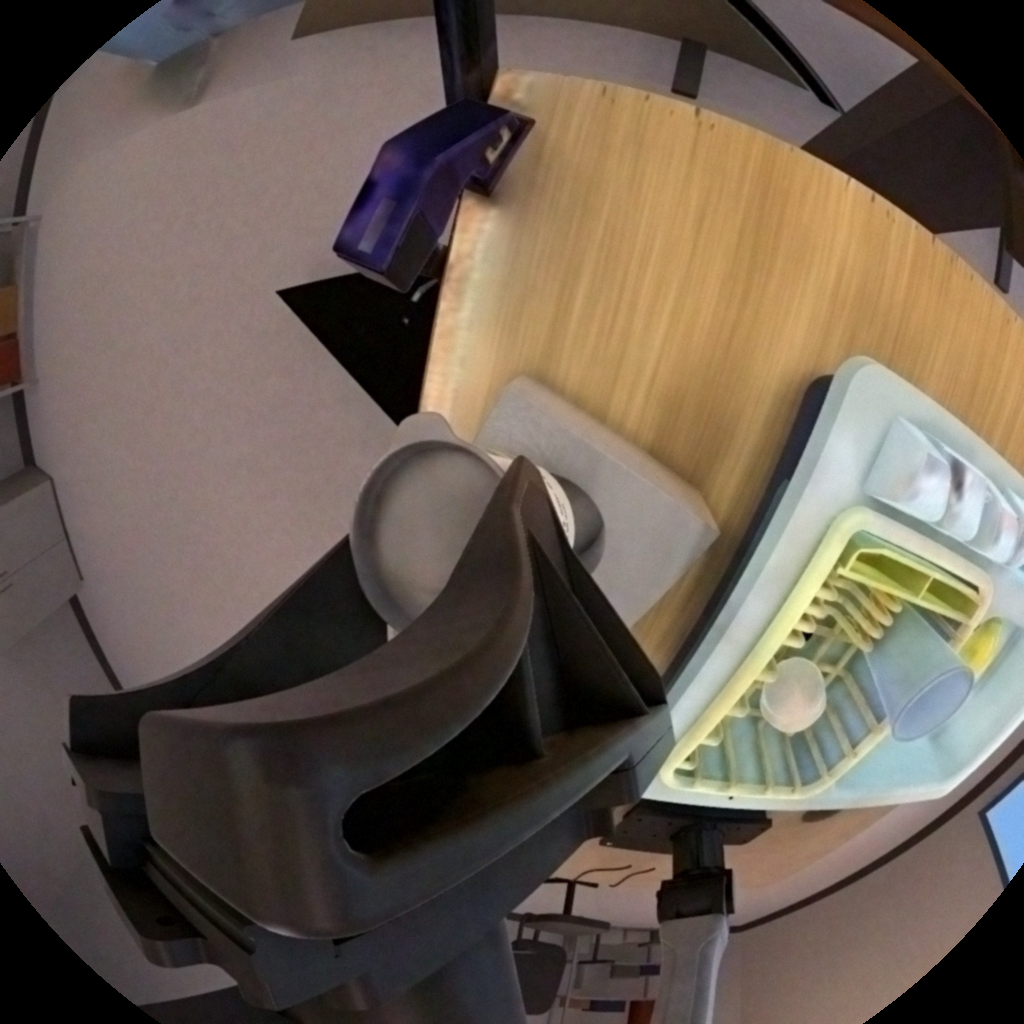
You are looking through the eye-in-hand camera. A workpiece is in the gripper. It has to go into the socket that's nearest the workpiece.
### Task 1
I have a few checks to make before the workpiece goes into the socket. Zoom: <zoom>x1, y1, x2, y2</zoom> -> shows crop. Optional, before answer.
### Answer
<zoom>310, 310, 740, 740</zoom>
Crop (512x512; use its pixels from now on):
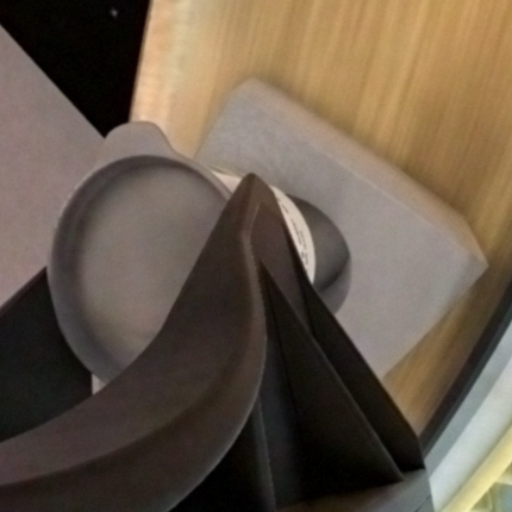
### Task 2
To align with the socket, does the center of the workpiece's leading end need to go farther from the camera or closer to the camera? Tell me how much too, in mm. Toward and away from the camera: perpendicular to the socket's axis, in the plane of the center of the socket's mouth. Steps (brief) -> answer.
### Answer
Leading end at (230, 261), socket at (267, 270)
Gap along the axis ≈ 15.1 mm
Pushed straight in, it lands at (238, 242)
Its miss has a component of 16.0 px closer to the camera
Scale that way ≈ 2.34 px/mm
Offset = 16.0 / 2.34 = 6.8 mm
Final answer: 6.8 mm farther
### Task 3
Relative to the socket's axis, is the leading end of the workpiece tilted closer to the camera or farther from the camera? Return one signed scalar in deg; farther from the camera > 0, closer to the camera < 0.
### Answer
+17
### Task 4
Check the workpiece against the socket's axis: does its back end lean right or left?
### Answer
Left
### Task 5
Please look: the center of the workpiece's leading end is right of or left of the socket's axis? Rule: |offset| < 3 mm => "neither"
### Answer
Left
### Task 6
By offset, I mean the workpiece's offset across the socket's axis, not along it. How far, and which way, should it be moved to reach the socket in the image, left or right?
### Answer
13.8 mm right
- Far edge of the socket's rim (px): (242, 333)
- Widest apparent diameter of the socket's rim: 167 px
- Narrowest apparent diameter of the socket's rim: 145 px
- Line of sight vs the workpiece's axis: 24 degrees
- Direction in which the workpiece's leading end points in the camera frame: [0.38, -0.04, 0.92]
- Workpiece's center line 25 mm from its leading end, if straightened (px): (213, 299)
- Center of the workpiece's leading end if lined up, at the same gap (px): (261, 291)
